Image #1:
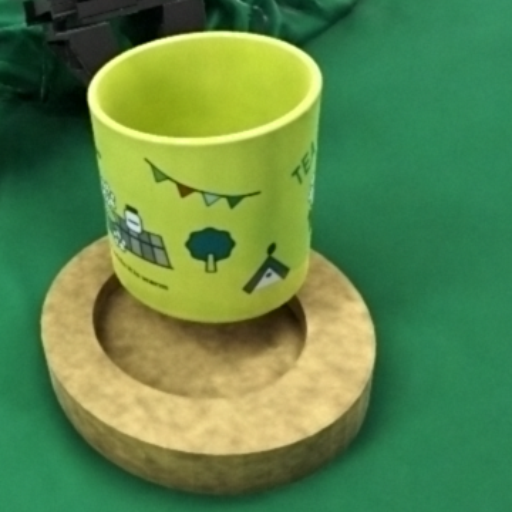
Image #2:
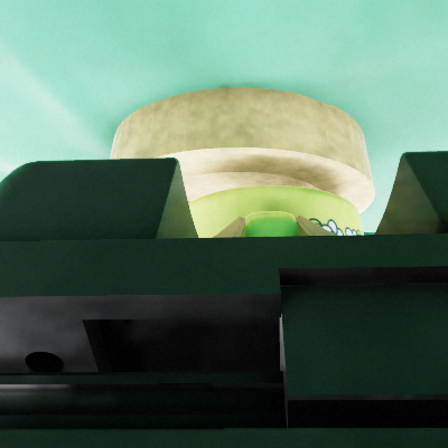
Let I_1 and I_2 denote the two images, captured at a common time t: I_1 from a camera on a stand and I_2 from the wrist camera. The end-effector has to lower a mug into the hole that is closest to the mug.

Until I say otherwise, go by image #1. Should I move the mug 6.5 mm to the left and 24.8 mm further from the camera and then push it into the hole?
No. That move goes the wrong way. Shift the mug 6.5 mm to the left and 24.8 mm nearer to the camera. Then push it straight in.
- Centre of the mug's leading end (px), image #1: [205, 257]
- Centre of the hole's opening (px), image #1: [193, 315]
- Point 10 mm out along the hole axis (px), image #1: [192, 299]
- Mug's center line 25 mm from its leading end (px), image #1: [203, 216]
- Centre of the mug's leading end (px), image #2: [267, 216]
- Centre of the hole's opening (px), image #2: [239, 204]
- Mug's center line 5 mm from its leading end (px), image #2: [267, 227]
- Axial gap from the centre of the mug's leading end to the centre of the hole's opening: 12.1 mm
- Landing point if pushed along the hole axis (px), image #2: [266, 189]
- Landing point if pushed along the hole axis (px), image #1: [206, 276]

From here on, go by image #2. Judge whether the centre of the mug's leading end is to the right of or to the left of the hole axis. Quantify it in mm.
Right, 13.7 mm

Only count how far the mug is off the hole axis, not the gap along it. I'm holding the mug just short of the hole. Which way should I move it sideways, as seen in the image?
Left.
